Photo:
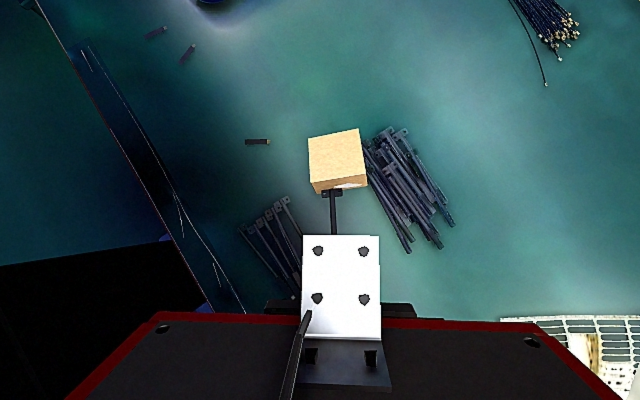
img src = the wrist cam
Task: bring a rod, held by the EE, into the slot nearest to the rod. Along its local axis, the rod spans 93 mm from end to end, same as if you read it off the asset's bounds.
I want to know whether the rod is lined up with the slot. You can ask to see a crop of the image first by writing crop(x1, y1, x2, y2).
crop(280, 160, 380, 260)
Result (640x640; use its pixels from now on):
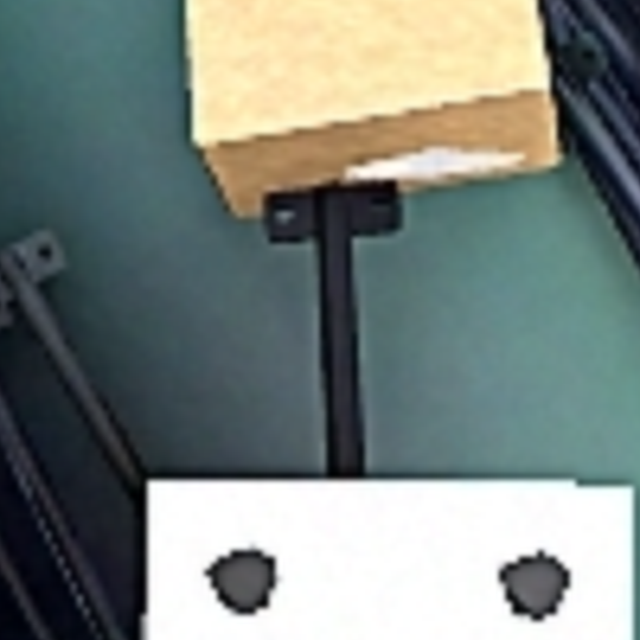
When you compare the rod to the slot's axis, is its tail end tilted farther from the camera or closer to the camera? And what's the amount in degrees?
Closer, 1.3°
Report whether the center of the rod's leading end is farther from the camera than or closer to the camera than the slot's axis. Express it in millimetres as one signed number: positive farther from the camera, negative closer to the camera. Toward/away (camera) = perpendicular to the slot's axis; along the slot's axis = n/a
1.1
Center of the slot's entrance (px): (434, 163)
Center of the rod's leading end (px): (331, 186)
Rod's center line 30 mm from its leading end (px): (342, 392)
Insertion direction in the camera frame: [-0.06, -0.88, 0.46]
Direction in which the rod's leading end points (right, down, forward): [-0.02, -0.88, 0.48]
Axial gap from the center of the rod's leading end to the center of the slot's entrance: 1.2 mm
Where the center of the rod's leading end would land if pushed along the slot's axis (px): (330, 179)
